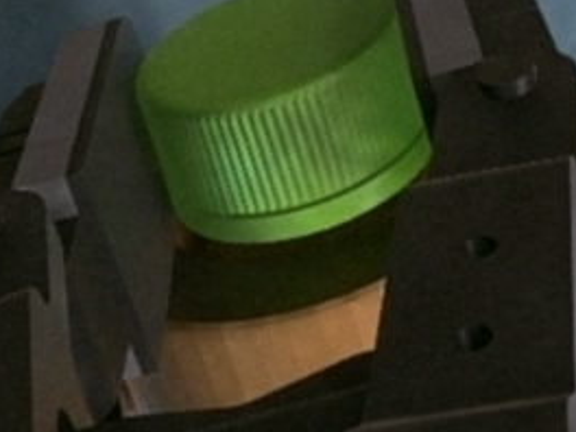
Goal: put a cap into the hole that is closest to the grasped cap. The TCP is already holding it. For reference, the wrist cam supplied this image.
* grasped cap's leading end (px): (306, 160)
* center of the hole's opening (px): (296, 179)
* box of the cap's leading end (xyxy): [175, 88, 439, 243]
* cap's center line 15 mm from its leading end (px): (267, 41)
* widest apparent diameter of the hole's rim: 270 px
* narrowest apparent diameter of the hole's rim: 134 px
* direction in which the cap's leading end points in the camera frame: [0.26, 0.90, 0.34]
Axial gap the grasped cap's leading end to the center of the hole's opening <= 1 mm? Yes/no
no
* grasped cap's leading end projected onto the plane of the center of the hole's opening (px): (320, 203)
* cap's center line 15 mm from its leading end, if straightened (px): (269, 42)
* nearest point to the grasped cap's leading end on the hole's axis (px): (283, 138)
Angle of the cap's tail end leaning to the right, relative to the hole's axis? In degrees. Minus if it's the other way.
-1
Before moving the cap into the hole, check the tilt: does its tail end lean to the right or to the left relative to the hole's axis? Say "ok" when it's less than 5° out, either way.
ok
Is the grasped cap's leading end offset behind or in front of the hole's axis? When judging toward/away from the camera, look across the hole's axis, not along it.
in front
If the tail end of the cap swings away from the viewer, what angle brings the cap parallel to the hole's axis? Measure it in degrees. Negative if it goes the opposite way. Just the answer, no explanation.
-1
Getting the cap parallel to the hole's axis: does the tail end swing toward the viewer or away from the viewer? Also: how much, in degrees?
toward, 1°
